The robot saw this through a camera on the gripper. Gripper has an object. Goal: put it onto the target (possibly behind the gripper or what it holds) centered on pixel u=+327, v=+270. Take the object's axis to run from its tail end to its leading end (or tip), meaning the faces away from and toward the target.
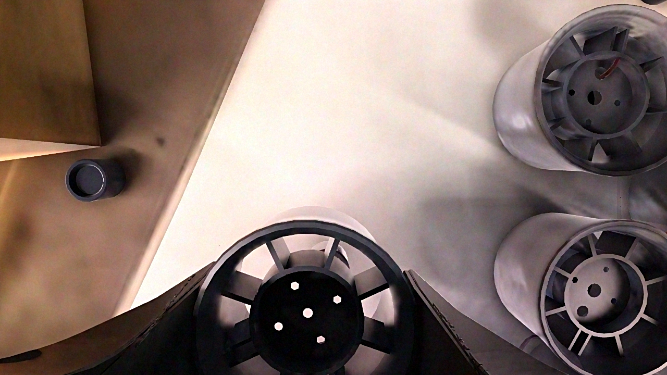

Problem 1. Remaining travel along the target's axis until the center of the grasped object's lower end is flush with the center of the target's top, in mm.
Hard to tell when looking along the axis: probably 8 to 29 mm. A look from the side would help.

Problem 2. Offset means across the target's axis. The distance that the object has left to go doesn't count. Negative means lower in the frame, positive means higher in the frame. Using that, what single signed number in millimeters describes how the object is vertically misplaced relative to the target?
+2.6 mm

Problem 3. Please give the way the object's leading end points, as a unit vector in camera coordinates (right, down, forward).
[-0.01, -0.08, 1.00]

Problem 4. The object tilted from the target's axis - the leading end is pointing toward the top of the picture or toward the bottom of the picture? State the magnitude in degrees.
up, 1°

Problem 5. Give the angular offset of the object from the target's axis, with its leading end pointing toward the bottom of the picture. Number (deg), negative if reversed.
-1

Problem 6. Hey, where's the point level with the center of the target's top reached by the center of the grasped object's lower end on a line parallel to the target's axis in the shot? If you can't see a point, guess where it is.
(313, 264)

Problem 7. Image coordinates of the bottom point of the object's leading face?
(312, 353)

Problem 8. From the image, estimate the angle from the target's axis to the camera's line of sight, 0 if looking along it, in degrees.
13°

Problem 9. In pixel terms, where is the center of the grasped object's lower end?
(311, 280)

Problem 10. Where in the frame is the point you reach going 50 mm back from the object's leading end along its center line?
(305, 334)

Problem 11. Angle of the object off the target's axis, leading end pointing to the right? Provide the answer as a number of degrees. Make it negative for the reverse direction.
0

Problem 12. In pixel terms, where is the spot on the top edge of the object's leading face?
(311, 205)
